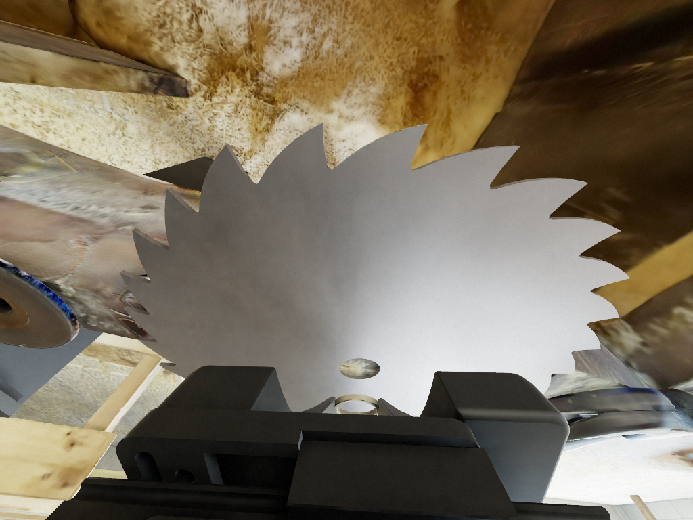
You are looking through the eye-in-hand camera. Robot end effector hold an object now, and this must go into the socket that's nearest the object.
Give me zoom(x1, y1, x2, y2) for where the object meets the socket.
zoom(300, 340, 400, 440)
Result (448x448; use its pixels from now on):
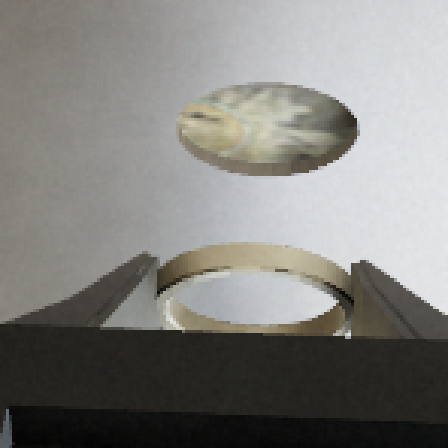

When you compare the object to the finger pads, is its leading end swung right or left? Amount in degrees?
Hard to tell from this view: probably between 8° left and 24° right. I'd look again from closer, or from another side.

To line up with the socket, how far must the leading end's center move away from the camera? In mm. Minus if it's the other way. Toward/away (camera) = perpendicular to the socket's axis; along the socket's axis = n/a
-3.6

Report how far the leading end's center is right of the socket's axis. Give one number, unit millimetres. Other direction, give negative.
-2.4

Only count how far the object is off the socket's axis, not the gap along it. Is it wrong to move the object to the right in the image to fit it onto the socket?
No

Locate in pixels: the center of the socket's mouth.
[266, 132]

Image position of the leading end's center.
[254, 289]

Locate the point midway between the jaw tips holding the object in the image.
[250, 283]

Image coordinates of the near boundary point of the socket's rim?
[266, 81]

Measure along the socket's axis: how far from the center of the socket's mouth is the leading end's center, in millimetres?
21.5 mm

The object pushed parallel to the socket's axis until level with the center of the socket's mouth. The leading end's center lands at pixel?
[252, 142]

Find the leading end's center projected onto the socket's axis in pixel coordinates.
[270, 279]
